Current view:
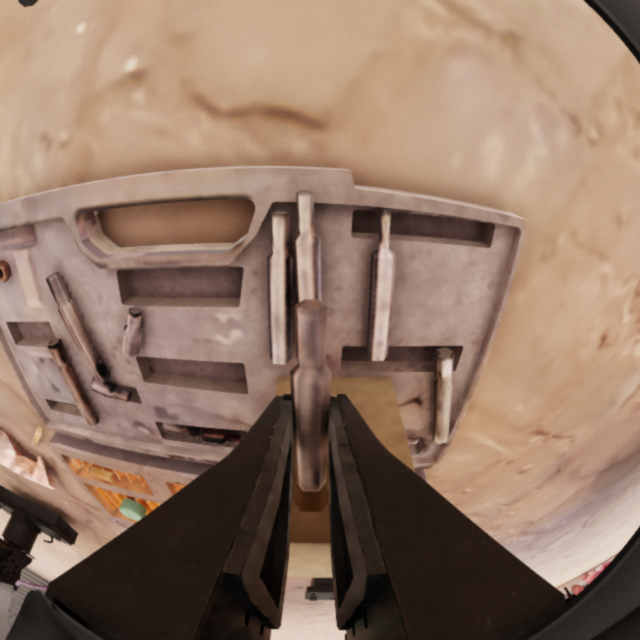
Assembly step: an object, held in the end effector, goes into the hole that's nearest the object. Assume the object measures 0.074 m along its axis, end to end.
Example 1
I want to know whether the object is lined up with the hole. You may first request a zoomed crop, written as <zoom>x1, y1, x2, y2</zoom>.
<zoom>240, 390, 390, 540</zoom>
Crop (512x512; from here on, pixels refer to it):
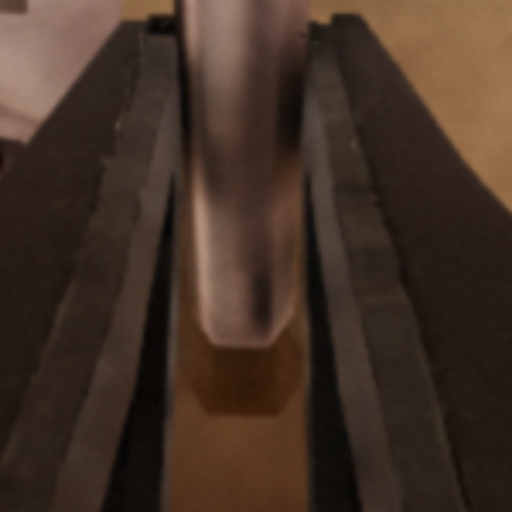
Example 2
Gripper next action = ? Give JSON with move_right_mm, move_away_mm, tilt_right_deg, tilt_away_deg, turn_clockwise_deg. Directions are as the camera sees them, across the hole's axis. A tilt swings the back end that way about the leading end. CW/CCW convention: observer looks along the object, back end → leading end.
{"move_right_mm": 0.1, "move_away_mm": -3.4, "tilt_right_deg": 0, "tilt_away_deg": -2, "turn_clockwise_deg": 0}
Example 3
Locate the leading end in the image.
(242, 313)
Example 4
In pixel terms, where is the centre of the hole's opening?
(243, 363)
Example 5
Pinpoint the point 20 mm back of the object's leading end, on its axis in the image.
(241, 206)
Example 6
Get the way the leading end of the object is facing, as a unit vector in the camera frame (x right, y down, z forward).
[-0.02, 0.88, 0.48]
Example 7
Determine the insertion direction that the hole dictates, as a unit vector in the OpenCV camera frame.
[-0.02, 0.86, 0.51]
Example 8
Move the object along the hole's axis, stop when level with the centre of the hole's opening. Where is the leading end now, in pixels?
(242, 338)
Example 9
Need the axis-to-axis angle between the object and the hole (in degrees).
2°
